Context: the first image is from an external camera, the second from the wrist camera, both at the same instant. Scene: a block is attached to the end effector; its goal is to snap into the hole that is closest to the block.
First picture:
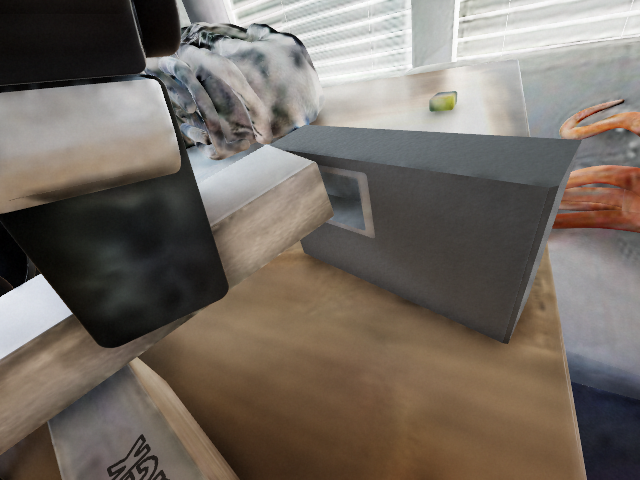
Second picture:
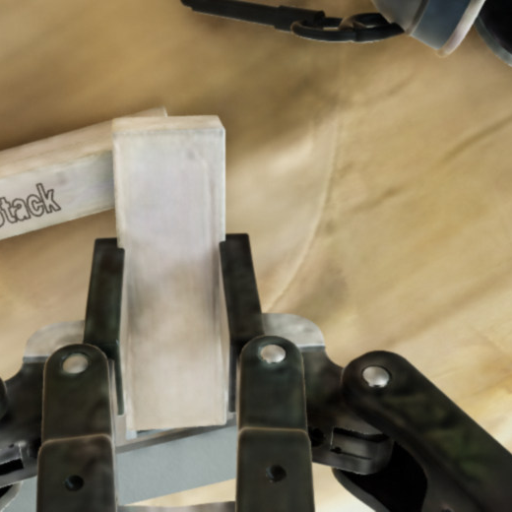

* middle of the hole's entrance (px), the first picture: [324, 196]
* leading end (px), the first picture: [299, 177]
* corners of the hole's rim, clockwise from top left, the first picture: [285, 164], [357, 178], [365, 231], [300, 209]
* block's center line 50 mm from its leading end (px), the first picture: [107, 299]
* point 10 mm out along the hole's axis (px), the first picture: [299, 215]
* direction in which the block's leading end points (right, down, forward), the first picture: [0.77, -0.57, 0.29]
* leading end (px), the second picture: [175, 412]
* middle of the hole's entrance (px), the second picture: [172, 409]
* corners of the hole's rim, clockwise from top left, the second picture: [126, 402], [216, 380], [222, 416], [125, 440]
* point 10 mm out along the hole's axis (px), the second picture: [163, 379]
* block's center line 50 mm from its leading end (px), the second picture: [170, 228]
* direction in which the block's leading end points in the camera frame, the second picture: [0.01, 0.94, 0.34]
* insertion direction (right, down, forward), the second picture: [0.22, 0.88, 0.43]
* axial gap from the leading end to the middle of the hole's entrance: 5 mm
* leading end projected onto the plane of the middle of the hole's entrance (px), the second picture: [180, 428]
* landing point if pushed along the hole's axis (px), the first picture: [313, 168]
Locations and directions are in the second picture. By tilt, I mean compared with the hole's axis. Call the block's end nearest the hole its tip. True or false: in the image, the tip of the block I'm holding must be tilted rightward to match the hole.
True
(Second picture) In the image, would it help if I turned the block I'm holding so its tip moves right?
Yes
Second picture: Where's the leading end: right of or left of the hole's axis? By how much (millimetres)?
0 mm
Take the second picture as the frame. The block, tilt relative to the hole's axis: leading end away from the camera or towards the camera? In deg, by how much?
towards, 3°
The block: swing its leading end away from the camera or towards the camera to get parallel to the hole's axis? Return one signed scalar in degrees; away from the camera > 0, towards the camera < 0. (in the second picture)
3
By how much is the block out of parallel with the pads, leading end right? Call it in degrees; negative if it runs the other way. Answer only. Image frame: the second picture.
0
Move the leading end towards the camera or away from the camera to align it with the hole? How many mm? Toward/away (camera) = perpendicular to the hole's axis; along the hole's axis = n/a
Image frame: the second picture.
away, 9 mm
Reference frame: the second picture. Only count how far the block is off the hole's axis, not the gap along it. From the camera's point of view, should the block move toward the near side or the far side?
Toward the far side.
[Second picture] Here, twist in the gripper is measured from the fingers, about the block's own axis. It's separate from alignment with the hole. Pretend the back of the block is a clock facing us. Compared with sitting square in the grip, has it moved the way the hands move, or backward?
It has moved backward, 3°.
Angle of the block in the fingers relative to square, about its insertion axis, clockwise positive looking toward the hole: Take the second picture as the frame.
-3°
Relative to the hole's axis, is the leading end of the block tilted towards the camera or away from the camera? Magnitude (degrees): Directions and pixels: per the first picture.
towards, 13°
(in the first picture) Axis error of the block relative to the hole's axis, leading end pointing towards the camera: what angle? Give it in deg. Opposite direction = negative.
13
